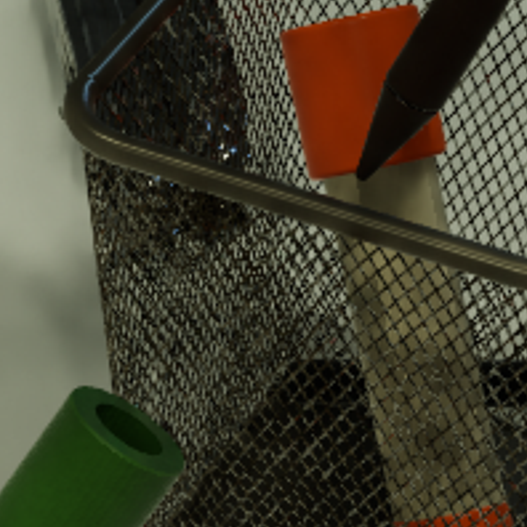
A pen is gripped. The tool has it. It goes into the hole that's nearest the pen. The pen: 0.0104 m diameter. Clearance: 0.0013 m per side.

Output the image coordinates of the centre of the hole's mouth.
(128, 429)
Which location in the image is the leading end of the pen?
(360, 177)
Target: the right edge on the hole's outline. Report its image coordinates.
(161, 453)
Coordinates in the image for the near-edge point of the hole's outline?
(120, 440)
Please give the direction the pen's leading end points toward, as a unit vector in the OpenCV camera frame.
[-0.46, 0.78, 0.43]
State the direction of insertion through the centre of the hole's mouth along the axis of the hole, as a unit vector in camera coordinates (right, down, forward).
[-0.54, 0.76, 0.36]
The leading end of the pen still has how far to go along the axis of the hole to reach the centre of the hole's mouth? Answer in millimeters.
56.0 mm
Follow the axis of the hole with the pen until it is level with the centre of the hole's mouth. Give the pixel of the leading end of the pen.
(163, 446)
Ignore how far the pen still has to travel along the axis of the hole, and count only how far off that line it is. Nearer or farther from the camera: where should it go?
nearer
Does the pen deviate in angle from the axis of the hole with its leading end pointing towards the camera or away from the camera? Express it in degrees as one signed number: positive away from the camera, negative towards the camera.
4.8
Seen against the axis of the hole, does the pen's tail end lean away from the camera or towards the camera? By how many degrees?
4.8° towards
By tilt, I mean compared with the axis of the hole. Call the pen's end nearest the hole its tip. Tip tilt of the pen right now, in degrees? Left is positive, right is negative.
-3.8°
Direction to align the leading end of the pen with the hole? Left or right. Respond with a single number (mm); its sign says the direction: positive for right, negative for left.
-6.2
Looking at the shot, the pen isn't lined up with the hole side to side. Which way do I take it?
Left
